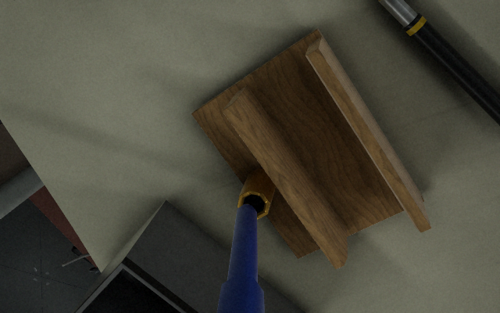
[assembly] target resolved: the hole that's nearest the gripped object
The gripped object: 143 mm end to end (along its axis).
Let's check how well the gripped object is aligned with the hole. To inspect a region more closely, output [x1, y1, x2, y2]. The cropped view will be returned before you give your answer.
[210, 170, 310, 270]
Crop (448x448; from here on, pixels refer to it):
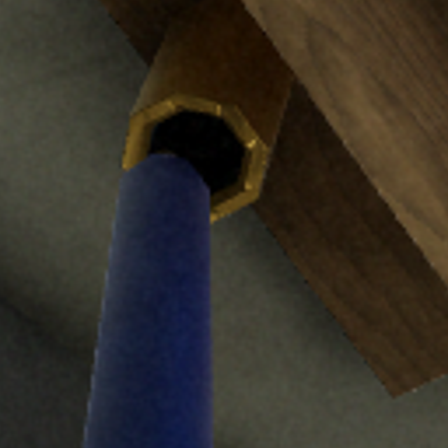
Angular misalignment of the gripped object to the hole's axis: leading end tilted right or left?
left
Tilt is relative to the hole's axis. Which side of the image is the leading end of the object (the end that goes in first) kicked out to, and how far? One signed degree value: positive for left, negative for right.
5°
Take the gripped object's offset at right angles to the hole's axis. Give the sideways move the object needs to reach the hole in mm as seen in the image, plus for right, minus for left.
+3.1 mm
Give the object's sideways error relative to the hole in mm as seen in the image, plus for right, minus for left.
-3.1 mm
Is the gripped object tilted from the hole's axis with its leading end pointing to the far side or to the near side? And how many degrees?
far side, 16 deg
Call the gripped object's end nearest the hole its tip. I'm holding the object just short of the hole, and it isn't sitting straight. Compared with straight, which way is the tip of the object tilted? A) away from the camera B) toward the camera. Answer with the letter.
A
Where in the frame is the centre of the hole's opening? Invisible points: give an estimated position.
[193, 158]
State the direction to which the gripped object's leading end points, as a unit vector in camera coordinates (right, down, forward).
[0.01, -0.18, 0.98]
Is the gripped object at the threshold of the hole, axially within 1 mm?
yes
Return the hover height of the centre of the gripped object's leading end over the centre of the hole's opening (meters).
0.0007 m
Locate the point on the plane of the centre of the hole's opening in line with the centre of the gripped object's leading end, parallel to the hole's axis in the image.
[166, 157]
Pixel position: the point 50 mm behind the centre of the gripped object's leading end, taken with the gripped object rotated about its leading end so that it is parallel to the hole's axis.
[66, 420]
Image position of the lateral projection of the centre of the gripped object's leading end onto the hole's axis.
[192, 161]
